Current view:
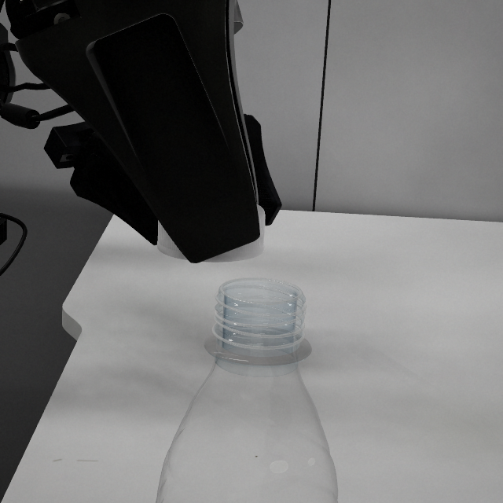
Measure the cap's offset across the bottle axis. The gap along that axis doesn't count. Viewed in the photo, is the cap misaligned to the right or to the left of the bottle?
Left
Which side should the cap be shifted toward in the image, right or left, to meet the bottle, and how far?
Right, 15.4 mm
